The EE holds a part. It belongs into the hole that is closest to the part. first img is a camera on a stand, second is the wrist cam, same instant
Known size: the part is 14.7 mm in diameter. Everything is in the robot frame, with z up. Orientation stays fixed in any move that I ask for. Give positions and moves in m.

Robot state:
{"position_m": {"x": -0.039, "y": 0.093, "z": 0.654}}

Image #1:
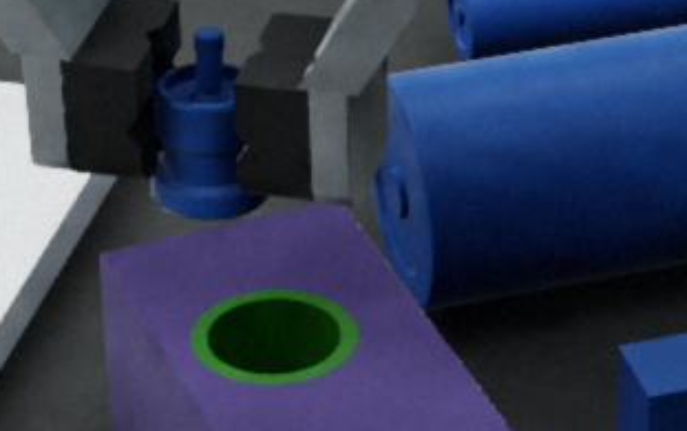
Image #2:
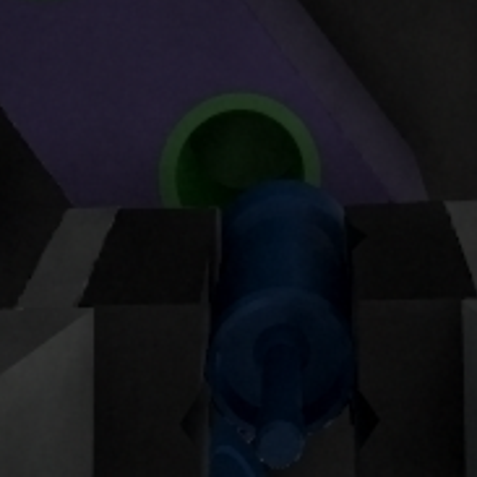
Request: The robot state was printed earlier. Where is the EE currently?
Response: {"x": -0.039, "y": 0.093, "z": 0.654}

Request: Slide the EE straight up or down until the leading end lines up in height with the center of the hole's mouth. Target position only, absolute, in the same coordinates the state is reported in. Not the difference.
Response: {"x": -0.039, "y": 0.093, "z": 0.631}

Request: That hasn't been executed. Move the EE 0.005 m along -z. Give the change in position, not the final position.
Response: {"x": 0.000, "y": 0.000, "z": -0.005}
